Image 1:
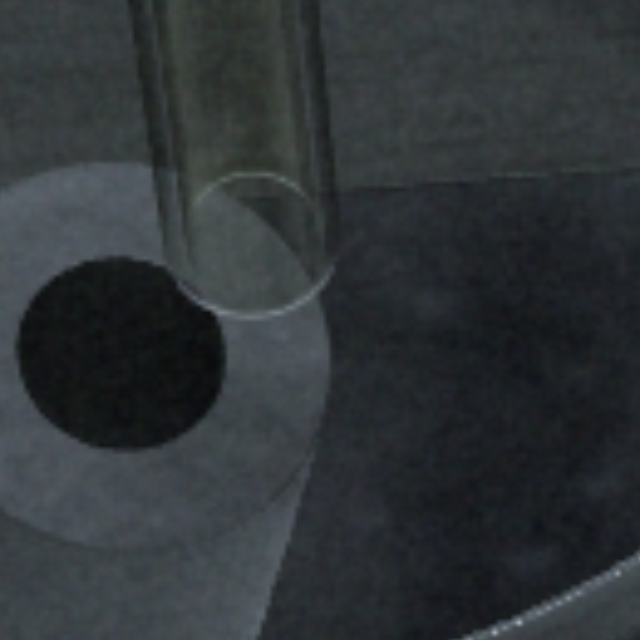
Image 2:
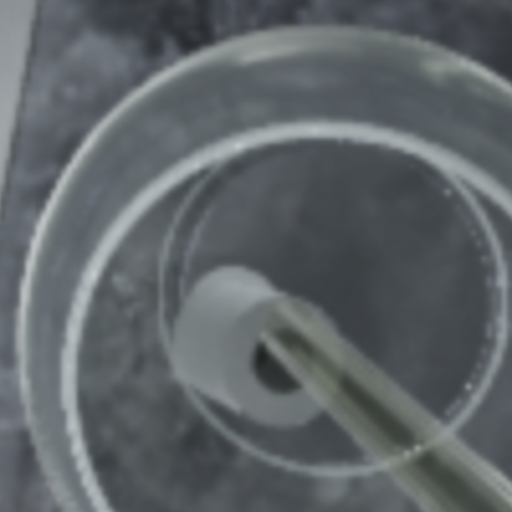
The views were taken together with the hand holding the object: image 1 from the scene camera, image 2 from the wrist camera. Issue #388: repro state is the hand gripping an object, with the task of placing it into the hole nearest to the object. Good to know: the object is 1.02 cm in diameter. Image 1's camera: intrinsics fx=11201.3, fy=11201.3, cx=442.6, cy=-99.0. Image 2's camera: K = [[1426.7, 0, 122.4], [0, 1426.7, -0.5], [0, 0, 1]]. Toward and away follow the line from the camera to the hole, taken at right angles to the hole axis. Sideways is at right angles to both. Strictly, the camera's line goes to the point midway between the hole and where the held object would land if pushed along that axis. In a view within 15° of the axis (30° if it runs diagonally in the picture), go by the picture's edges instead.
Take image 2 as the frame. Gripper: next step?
Tilt the object's rear end 10° up in the image, pivoting on its leading end. Shift the object 6.1 mm down in the image and 4.3 mm away from the camera. Then slide it straight in.
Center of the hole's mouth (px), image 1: (121, 353)
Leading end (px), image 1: (252, 238)
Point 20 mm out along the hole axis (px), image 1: (158, 212)
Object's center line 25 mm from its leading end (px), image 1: (229, 50)
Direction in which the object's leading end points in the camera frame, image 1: [0.04, 0.44, 0.90]
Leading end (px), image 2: (287, 327)
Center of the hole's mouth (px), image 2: (283, 361)
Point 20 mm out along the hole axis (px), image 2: (318, 374)
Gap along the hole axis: 8.9 mm
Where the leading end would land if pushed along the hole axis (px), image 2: (272, 323)
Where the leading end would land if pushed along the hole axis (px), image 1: (234, 301)
